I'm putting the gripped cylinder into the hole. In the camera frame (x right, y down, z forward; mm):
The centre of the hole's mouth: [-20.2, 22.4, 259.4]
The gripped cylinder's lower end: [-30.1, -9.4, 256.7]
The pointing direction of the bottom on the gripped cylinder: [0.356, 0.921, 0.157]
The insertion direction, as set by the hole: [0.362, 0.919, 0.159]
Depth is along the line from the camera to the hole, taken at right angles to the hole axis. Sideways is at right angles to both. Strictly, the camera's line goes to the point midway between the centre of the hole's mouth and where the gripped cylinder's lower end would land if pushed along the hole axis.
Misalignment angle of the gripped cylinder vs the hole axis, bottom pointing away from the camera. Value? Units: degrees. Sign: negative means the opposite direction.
-0.1
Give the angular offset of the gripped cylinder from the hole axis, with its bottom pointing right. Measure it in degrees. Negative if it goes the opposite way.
-0.4
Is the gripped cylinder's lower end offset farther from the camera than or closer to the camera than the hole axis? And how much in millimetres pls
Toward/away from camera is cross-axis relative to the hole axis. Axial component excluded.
Farther, 2.3 mm
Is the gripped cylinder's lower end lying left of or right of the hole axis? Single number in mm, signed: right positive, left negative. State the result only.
2.6
